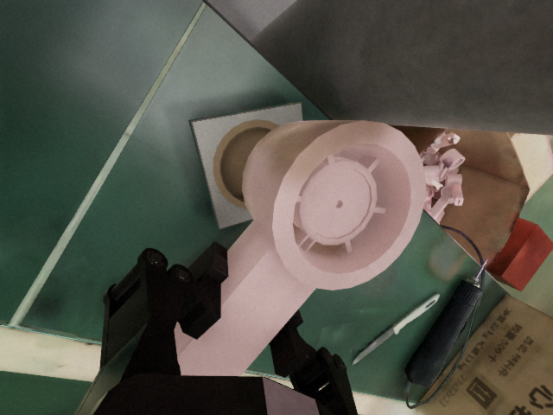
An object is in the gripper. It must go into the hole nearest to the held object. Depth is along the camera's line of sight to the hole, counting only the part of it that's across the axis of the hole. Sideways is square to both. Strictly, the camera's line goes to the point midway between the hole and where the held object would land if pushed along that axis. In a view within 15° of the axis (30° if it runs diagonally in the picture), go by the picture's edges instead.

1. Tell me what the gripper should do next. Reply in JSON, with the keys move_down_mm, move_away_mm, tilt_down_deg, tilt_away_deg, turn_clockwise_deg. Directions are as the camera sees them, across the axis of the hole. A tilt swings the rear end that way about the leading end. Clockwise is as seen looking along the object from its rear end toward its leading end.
{"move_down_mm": 4.7, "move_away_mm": 12.3, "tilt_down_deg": 0, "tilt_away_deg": 3, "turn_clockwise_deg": 0}
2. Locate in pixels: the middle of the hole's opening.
(258, 167)
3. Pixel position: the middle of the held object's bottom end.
(299, 183)
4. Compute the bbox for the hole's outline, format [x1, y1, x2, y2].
[220, 126, 294, 203]
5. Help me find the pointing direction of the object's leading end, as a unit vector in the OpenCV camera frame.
[-0.32, -0.30, 0.90]
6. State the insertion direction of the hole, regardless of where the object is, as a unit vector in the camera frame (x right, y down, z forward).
[-0.37, -0.33, 0.87]
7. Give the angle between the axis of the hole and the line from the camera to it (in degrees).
21
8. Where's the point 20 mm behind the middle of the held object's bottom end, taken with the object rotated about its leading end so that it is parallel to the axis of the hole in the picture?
(320, 194)
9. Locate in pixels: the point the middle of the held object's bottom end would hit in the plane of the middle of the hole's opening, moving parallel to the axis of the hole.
(249, 155)
